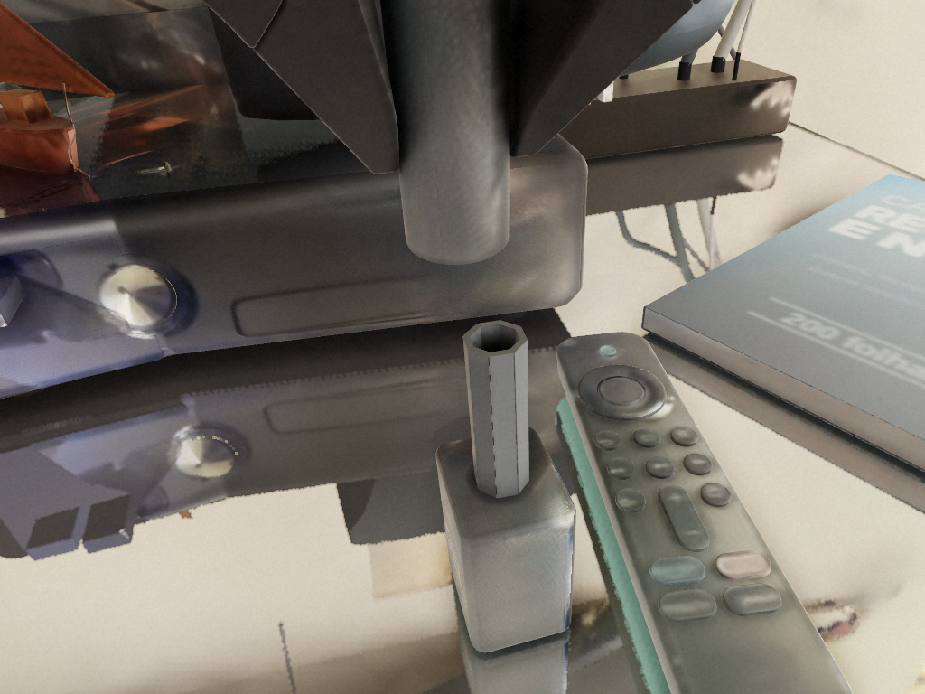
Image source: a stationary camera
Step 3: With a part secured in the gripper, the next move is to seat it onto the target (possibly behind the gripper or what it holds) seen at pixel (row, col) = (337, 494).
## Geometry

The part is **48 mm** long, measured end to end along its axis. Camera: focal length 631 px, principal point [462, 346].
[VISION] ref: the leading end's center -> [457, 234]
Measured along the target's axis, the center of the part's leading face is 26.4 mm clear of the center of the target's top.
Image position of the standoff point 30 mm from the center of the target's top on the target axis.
[487, 193]

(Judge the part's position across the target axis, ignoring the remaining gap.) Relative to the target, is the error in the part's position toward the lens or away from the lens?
Toward the lens

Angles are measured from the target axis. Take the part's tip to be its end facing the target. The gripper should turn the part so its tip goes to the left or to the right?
So the tip goes to the right.

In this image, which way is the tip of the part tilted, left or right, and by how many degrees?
Left, 1.5 degrees

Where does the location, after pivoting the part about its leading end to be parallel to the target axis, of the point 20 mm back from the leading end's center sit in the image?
[447, 108]

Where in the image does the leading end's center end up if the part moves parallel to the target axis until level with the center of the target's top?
[468, 363]

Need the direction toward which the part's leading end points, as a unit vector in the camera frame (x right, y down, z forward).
[0.04, 0.74, 0.67]

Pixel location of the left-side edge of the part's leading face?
[405, 237]

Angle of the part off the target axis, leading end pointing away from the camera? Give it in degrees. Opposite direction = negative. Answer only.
+7.7

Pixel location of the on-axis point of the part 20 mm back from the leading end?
[451, 114]
